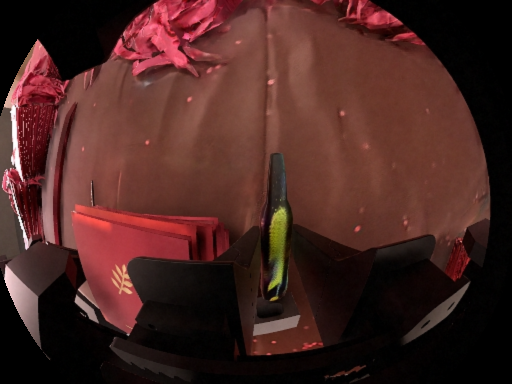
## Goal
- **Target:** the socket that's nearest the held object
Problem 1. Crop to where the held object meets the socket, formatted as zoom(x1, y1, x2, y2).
zoom(220, 240, 320, 340)
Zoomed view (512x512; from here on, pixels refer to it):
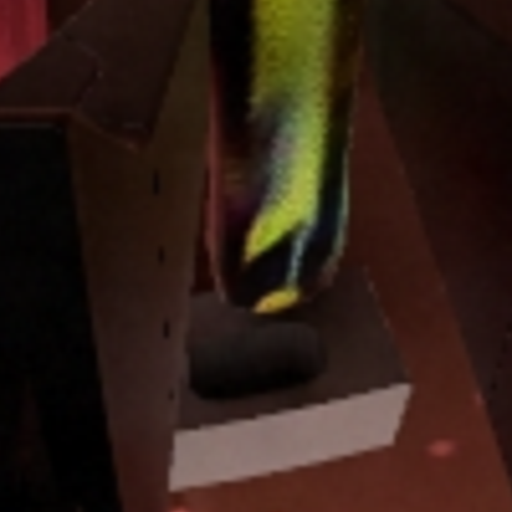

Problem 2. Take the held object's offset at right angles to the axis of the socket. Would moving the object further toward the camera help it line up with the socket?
Yes

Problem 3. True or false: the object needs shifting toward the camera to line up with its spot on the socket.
True

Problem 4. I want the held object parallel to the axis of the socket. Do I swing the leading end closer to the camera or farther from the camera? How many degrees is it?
farther, 1°

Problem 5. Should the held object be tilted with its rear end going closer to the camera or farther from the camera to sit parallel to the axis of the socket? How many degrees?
closer, 1°
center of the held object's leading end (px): (272, 299)
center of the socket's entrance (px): (255, 361)
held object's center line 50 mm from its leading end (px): (284, 68)
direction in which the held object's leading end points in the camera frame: [0.03, 0.92, 0.38]
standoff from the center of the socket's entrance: 1.0 mm
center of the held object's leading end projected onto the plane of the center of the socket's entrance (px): (272, 302)
